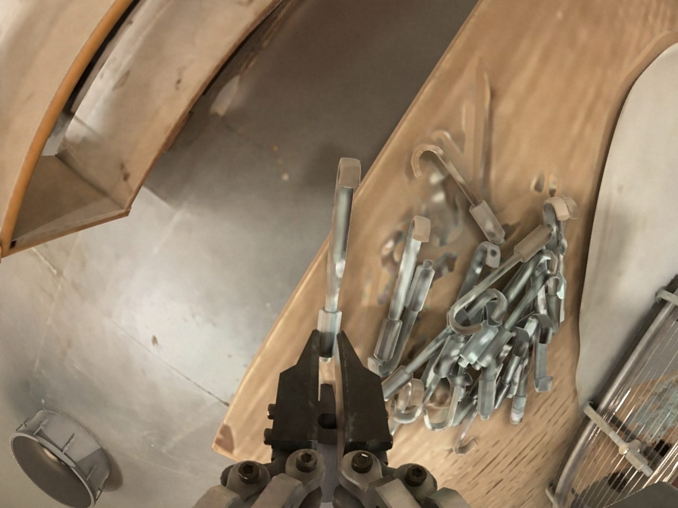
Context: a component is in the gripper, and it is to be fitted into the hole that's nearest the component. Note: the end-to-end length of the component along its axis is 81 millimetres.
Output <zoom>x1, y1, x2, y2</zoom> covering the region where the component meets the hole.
<zoom>250, 280, 420, 450</zoom>
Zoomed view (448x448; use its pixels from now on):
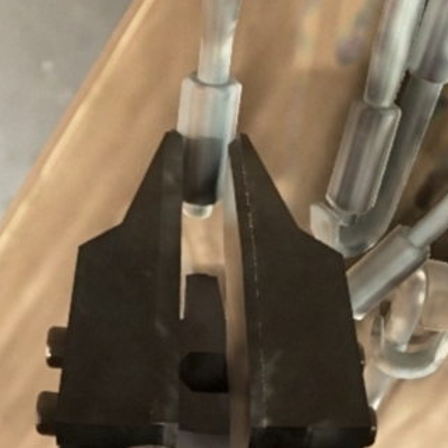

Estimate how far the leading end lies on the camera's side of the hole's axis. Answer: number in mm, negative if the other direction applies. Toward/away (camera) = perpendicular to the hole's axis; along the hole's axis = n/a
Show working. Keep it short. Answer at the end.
Leading end at (196, 214), hole at (209, 372)
Gap along the axis ≈ 25.4 mm
Pushed straight in, it lands at (184, 339)
Its miss has a component of 29.6 px away from the camera
Scale that way ≈ 3.67 px/mm
Offset = 29.6 / 3.67 = 8.1 mm
So: -8.1

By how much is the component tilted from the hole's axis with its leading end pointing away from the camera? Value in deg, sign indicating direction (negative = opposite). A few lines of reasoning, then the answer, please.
Leading end at (196, 214)
30 mm back along its center line: (217, 37)
If it were straight, that would be at (214, 36)
The difference has a component of 1.2 px toward the camera
At about 2.24 px/mm, that's 1.2 / 2.24 = 0.5 mm
Its rear end leans asin(0.5 / 30) = 1° that way, so its leading end points away from the camera
So: 1

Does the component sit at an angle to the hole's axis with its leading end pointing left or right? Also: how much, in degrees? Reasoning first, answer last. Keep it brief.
Leading end at (196, 214)
30 mm back along its center line: (217, 37)
If it were straight, that would be at (214, 36)
The difference has a component of 3.0 px right
At about 6.89 px/mm, that's 3.0 / 6.89 = 0.4 mm
Its rear end leans asin(0.4 / 30) = 1° that way, so its leading end points left
So: 1° left

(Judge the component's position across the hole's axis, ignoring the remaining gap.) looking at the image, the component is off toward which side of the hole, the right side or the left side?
the left side
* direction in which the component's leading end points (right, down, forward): [-0.12, 0.97, 0.23]
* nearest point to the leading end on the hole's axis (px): (224, 244)
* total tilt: 1°
